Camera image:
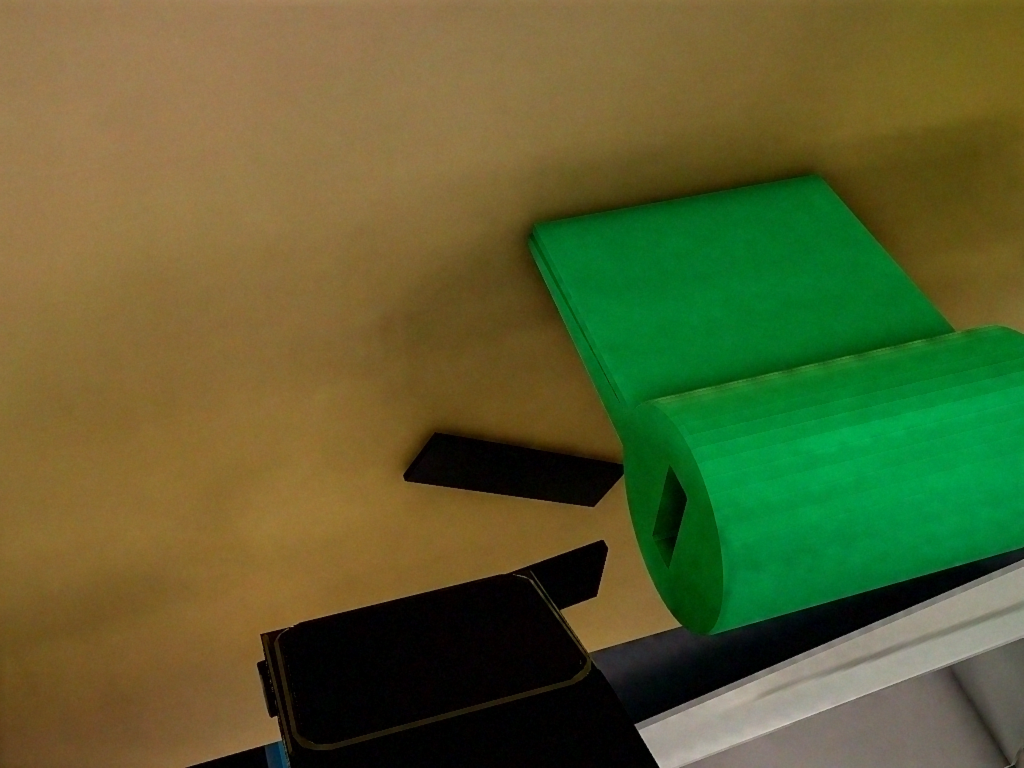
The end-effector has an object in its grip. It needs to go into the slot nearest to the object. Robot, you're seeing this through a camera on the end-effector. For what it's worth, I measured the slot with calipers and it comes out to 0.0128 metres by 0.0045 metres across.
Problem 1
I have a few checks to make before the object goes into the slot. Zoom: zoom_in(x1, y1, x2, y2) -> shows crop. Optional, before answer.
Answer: zoom_in(530, 420, 770, 660)
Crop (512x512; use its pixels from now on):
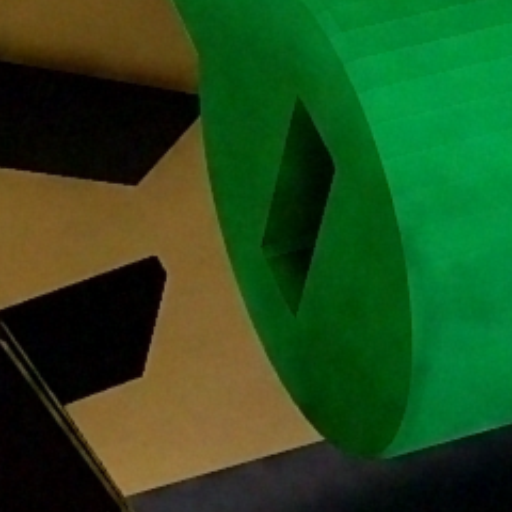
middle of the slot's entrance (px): (296, 209)
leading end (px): (149, 316)
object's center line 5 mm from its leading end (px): (62, 348)
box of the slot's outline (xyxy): [260, 92, 336, 320]
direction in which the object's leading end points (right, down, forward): [0.91, -0.27, 0.31]
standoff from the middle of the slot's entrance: 5.5 mm
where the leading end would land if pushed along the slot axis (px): (247, 291)
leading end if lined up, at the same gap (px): (191, 236)

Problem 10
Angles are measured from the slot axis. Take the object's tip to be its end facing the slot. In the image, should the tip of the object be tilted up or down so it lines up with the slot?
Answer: down

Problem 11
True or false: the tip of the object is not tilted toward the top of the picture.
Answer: False

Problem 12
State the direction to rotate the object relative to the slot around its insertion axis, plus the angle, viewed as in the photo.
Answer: counterclockwise, 2°

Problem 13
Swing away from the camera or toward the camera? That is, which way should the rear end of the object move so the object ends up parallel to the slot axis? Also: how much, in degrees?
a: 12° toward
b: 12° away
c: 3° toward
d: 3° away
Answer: d

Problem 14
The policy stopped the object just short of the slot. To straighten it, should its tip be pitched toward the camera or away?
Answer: Its tip should be pitched toward the camera.

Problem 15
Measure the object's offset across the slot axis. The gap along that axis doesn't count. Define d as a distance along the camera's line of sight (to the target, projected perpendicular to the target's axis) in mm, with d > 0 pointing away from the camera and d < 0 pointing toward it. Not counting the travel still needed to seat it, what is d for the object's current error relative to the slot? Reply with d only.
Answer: 10.4

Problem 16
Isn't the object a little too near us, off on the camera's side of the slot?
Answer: No

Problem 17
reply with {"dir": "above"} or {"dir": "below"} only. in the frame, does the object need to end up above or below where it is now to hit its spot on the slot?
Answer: {"dir": "above"}

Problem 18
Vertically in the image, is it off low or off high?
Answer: Low
